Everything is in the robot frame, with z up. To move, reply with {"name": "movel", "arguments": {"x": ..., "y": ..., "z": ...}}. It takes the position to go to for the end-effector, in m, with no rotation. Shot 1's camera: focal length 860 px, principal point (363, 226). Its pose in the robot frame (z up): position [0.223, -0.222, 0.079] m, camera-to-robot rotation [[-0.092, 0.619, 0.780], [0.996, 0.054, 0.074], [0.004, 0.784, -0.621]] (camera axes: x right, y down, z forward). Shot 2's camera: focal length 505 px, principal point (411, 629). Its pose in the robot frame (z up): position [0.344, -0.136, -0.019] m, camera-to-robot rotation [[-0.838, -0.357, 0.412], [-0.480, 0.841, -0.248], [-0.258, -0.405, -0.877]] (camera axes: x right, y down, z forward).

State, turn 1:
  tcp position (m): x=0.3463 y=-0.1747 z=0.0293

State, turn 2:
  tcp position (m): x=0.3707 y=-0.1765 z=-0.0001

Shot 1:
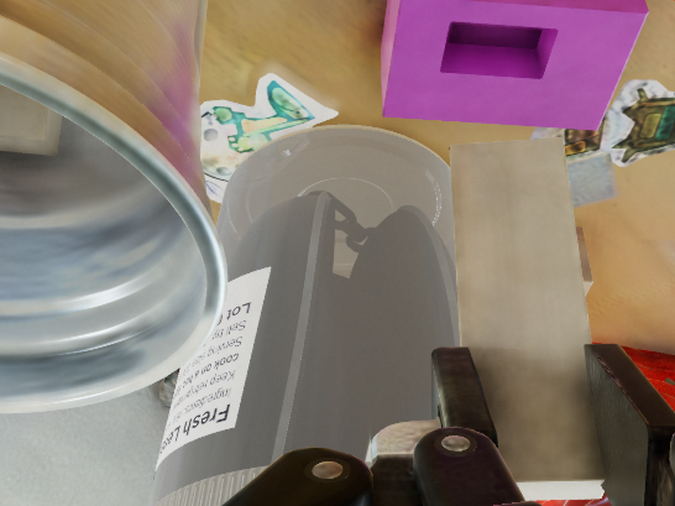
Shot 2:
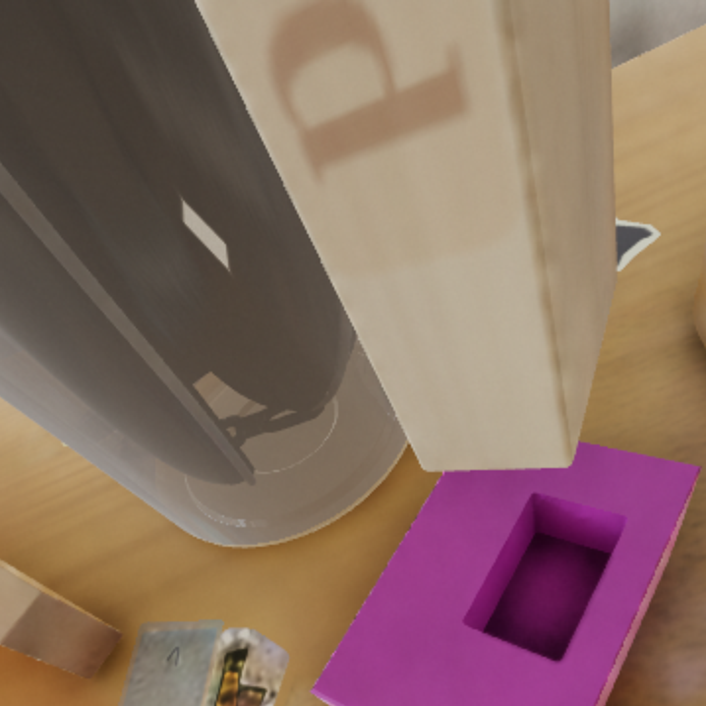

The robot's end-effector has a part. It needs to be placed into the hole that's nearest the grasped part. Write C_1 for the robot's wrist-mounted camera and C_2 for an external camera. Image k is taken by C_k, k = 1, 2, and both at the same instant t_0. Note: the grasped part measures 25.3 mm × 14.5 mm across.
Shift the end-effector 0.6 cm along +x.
{"name": "movel", "arguments": {"x": 0.3767, "y": -0.1765, "z": -0.0001}}
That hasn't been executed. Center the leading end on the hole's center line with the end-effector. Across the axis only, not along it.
{"name": "movel", "arguments": {"x": 0.3686, "y": -0.1751, "z": -0.0001}}
